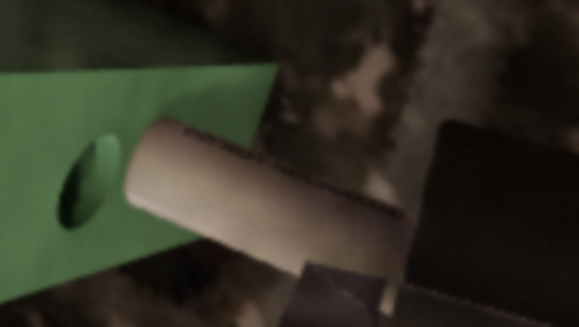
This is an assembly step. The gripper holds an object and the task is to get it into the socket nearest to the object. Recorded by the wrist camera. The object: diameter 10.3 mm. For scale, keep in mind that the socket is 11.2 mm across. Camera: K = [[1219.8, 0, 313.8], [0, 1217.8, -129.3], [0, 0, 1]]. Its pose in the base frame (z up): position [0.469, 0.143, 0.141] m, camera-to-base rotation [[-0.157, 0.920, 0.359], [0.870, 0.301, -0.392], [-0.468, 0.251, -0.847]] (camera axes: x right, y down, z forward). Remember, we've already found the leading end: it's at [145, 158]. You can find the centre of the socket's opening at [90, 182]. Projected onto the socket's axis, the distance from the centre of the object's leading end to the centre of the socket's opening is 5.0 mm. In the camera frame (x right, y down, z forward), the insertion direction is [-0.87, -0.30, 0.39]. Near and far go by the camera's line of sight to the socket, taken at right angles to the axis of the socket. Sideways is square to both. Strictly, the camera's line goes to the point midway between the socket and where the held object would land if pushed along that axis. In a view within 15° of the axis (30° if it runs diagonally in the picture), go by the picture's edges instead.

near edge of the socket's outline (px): [68, 173]
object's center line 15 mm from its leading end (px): [263, 206]
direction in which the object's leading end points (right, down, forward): [-0.90, -0.27, 0.35]
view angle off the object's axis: 66°
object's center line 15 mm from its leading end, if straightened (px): [259, 213]
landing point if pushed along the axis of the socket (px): [109, 140]

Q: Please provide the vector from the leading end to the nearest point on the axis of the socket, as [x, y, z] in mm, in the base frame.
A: [4.1, 0.0, 3.0]

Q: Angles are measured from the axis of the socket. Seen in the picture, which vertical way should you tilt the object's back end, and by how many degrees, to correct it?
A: Down, 3°

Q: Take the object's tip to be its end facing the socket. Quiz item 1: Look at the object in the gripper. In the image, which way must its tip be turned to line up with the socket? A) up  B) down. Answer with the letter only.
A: A

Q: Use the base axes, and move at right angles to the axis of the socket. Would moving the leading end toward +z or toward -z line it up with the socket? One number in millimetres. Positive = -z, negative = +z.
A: -3.0

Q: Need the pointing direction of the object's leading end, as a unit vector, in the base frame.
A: [0.02, -1.00, 0.05]

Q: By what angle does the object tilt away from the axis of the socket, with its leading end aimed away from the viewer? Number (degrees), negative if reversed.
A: -2

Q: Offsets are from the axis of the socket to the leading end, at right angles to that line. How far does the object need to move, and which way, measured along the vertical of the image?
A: 5.0 mm toward the bottom

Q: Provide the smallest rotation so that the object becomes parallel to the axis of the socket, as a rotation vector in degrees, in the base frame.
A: [3, 0, -1]
